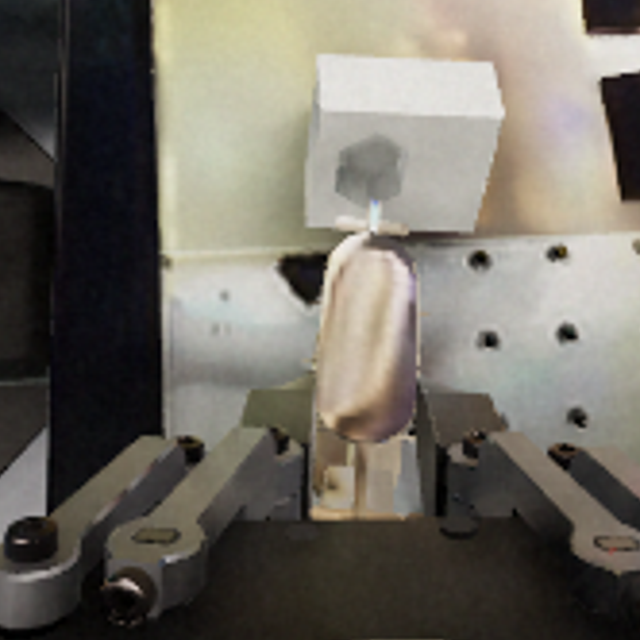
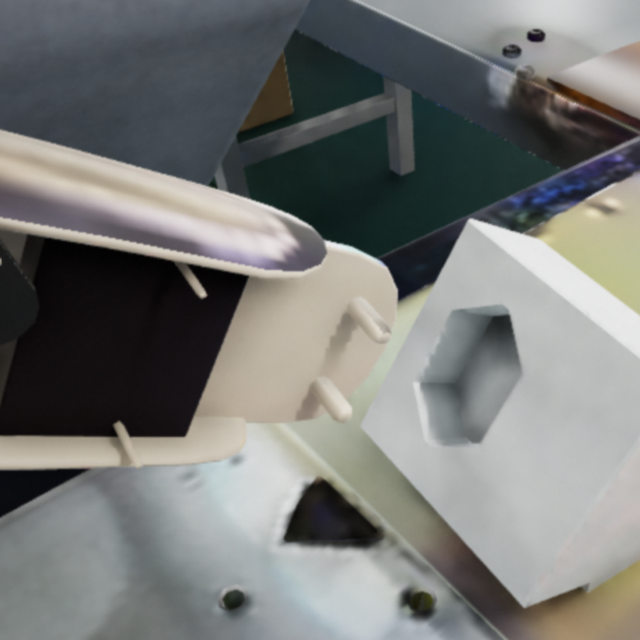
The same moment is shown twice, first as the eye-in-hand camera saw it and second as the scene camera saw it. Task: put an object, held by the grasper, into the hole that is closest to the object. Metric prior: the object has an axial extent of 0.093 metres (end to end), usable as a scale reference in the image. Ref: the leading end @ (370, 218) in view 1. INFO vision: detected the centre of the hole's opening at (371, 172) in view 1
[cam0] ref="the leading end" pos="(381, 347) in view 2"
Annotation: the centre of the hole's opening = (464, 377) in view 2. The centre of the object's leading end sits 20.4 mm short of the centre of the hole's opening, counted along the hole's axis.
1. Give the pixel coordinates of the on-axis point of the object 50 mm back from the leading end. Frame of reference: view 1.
(361, 386)
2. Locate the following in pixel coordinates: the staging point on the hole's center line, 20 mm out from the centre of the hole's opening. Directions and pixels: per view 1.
(376, 226)
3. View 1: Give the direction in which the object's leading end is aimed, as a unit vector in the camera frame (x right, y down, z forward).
[0.04, -0.68, 0.73]
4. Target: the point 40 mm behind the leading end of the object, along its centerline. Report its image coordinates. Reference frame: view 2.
(101, 313)
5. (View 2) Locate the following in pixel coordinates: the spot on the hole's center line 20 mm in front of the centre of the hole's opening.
(381, 375)
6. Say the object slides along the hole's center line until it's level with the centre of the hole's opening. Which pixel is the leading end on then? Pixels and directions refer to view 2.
(467, 354)
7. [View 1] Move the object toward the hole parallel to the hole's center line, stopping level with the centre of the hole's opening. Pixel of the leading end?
(365, 162)
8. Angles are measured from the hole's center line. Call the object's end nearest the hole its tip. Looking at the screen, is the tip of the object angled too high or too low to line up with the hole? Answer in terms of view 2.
Too low
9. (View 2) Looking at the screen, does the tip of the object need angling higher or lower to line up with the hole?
Higher
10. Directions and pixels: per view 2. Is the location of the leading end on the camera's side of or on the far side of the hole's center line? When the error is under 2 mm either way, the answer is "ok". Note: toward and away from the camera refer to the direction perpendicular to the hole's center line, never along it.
ok
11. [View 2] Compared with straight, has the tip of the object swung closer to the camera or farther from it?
closer
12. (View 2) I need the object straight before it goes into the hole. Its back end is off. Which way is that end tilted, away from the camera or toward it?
Away from the camera.
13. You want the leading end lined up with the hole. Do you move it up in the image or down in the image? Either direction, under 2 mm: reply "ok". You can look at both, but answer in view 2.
down
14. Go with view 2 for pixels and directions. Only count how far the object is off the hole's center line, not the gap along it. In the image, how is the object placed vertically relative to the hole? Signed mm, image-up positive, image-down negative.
+4 mm
